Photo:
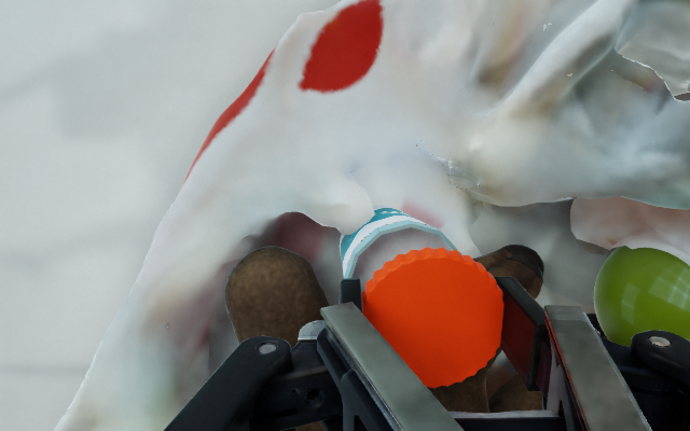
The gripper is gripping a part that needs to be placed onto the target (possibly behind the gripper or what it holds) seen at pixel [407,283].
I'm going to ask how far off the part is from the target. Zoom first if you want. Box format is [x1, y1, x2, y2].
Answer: [260, 110, 540, 390]
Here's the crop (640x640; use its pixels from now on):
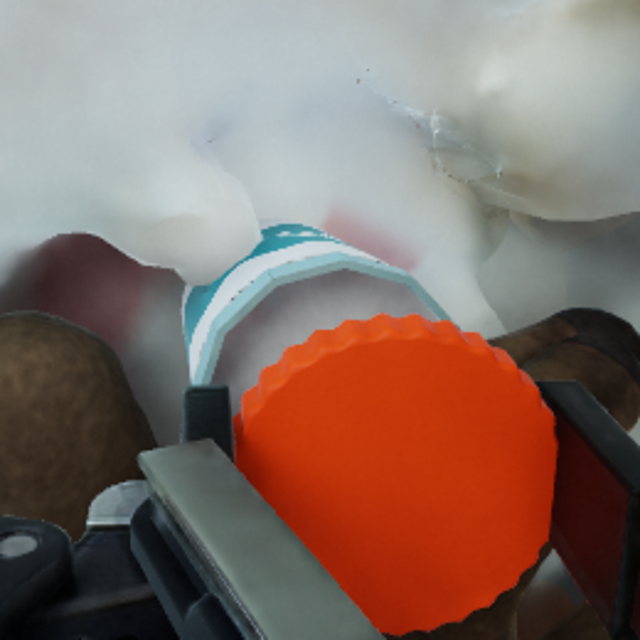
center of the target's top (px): [336, 396]
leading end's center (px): [385, 466]
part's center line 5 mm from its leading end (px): [391, 482]
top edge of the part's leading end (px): [394, 310]
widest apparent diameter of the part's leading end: 333 px
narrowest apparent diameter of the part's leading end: 294 px
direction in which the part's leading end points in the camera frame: [-0.01, -0.28, 0.96]
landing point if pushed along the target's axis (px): [368, 442]
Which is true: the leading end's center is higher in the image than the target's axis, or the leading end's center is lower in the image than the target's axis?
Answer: lower
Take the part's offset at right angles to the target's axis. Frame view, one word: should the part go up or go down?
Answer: up
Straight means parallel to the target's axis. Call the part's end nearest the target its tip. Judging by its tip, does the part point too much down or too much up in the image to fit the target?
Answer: up
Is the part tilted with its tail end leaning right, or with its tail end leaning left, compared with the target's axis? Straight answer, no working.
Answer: left
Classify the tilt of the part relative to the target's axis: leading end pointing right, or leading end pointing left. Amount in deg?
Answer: 7° right
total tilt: 8°
